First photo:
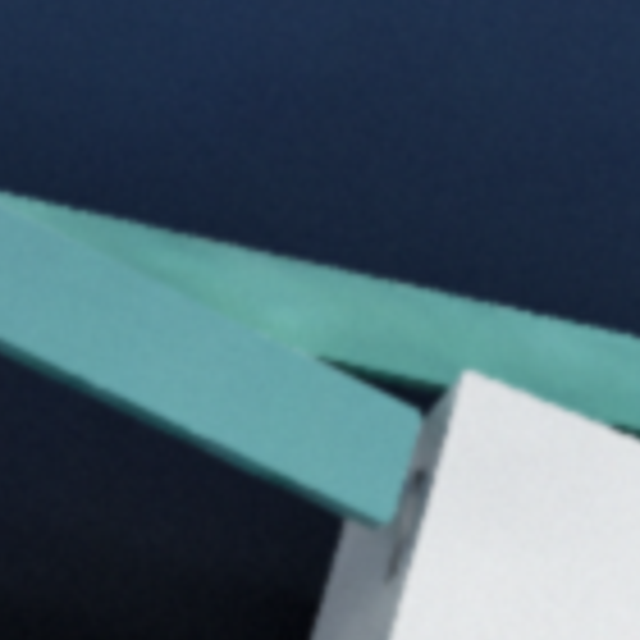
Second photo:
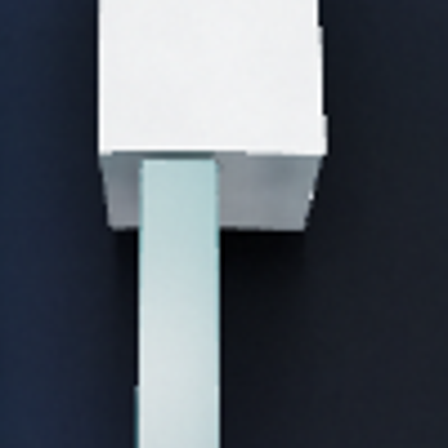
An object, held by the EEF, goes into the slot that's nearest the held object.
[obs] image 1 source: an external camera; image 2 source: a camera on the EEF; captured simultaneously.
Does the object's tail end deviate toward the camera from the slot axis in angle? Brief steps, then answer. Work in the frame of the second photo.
If it were straight, the object would be seen about 61° from end-on
It's seen about 54° from end-on
Its tail end leans 61 - 54 = 7° toward the camera, so its leading end points away from the camera
Answer: Yes
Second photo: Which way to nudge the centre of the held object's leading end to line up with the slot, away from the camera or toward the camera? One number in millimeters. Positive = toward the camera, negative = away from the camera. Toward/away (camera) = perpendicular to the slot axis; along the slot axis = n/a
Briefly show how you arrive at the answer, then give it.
The second photo: leading end at [179, 163], slot at [181, 167]
The first photo: leading end at [402, 473], slot at [406, 519]
Let g be the gap along the axis, d the offset away from the second photo's camera, and s the offset to the right in the second photo
s ≈ -0.2 mm
In the second photo it looks -0.4 mm out along the axis: 0.88 g + 0.48 d = -0.4
In the first photo it looks -2.5 mm across the axis (down is positive): 0.48 d + 0.88 s = -2.5
Solving: g = 2.2 mm, d = -4.8 mm
Answer: -4.8
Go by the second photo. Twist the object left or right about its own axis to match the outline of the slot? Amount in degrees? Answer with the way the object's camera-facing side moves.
Left, 2 degrees
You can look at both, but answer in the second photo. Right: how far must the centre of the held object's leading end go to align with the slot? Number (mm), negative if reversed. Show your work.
Leading end at [179, 163], slot at [181, 167]
Gap along the axis ≈ 2.1 mm
Pushed straight in, it lands at [179, 148]
Its miss has a component of 2.0 px left
Scale that way ≈ 9.13 px/mm
Offset = 2.0 / 9.13 = 0.2 mm
Answer: +0.2
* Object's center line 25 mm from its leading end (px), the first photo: [31, 293]
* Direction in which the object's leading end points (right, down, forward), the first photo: [0.85, 0.43, 0.30]
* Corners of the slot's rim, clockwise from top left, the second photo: [140, 162], [221, 162], [220, 172], [141, 172]
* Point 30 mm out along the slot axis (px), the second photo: [182, 400]
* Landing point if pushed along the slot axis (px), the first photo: [434, 486]
